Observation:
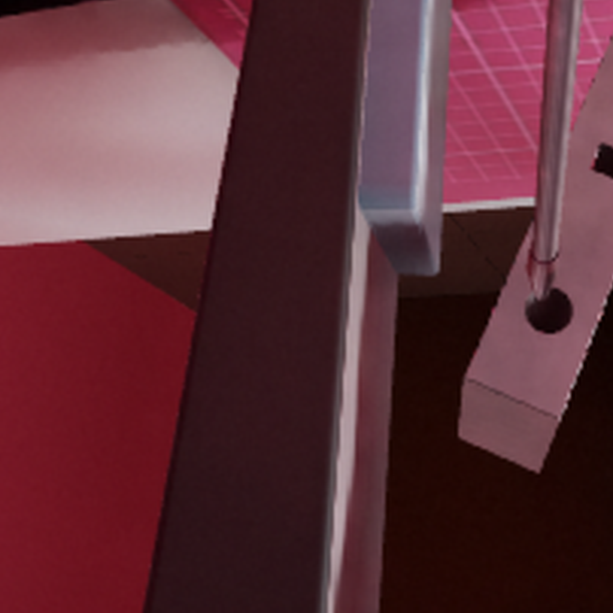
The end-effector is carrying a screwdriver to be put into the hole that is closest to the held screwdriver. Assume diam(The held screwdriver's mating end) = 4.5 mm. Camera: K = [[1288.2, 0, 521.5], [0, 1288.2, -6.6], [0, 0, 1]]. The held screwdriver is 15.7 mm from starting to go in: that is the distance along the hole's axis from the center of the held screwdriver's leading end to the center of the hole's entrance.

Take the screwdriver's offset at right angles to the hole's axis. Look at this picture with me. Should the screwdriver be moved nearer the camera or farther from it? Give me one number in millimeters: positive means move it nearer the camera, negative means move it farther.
-3 mm

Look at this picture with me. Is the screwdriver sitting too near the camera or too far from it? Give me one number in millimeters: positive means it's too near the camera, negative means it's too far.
+3 mm

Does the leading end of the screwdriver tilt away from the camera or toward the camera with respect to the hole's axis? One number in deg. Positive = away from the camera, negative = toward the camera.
-1
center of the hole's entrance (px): (548, 310)
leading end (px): (540, 292)
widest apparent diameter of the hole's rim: 49 px
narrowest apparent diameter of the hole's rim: 47 px
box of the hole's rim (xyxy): [524, 286, 572, 334]
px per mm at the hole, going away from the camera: 6.3
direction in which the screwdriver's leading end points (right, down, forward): [-0.01, 0.54, 0.84]
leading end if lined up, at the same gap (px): (557, 277)
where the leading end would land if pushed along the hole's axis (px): (533, 324)
